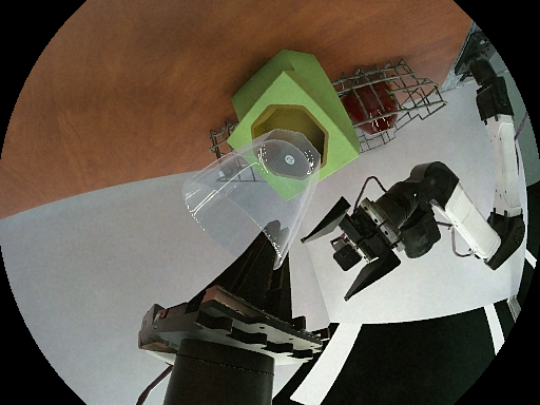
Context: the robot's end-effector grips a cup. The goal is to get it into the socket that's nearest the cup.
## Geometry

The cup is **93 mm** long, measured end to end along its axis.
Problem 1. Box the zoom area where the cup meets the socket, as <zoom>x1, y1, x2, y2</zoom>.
<zoom>200, 80, 430, 310</zoom>
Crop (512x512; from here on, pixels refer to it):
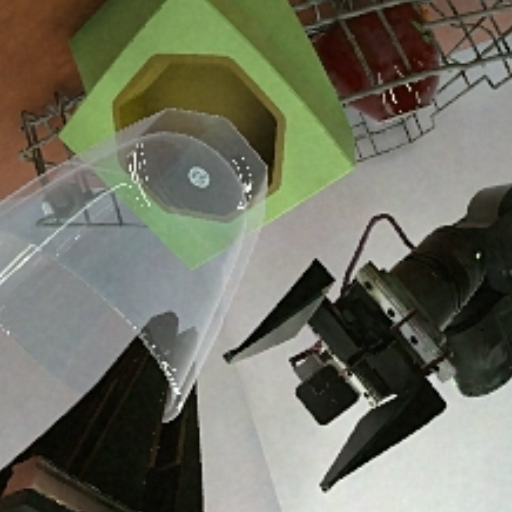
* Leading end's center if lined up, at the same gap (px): [184, 152]
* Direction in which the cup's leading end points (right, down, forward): [0.52, -0.65, 0.56]

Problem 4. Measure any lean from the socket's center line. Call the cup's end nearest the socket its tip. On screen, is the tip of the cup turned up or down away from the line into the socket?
up

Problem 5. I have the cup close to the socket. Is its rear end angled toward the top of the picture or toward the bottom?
Bottom

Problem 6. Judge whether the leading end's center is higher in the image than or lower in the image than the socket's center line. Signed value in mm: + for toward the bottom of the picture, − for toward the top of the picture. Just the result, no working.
9.3
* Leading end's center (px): [201, 175]
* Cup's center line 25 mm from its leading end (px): [171, 207]
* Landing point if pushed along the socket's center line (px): [209, 164]
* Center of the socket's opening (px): [194, 142]

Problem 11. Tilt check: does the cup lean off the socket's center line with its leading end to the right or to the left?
Right

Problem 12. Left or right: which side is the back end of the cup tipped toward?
Left
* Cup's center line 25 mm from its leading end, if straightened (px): [179, 203]
